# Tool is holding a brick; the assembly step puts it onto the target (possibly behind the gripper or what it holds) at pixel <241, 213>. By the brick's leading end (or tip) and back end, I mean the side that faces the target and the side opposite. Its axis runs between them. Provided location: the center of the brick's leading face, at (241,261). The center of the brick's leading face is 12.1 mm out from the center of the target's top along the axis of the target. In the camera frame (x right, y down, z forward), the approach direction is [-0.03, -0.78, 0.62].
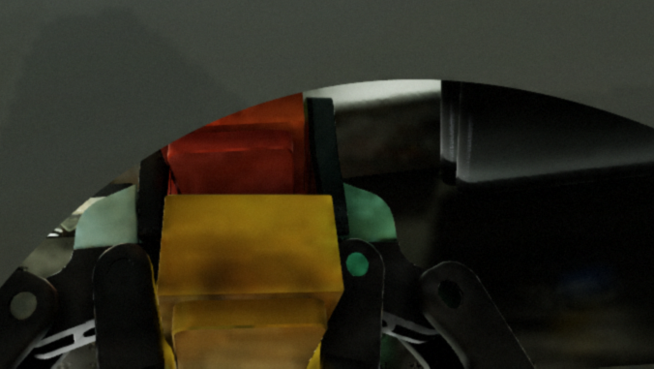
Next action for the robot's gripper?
Twist the brick 8° anticlockwise, as seen from its back end. Then push it straight on.

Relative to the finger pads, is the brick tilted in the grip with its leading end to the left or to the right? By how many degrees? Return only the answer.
left, 1°

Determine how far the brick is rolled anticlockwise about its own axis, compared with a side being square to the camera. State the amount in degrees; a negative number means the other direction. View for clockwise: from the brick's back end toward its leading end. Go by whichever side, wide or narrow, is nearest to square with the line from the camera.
-3

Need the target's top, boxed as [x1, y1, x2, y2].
[162, 146, 297, 259]

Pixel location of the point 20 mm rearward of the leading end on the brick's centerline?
(242,352)

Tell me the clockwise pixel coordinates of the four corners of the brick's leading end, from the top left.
(165,193), (332,193), (291,306), (177,309)

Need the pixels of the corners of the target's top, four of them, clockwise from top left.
(162,153), (294,146), (297,255), (203,259)

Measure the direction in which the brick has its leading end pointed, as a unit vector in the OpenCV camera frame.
[-0.06, -0.76, 0.64]

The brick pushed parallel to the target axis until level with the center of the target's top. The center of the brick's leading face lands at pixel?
(241,213)

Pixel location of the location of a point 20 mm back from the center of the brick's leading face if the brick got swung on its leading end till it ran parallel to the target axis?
(240,353)

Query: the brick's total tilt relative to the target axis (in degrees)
2°
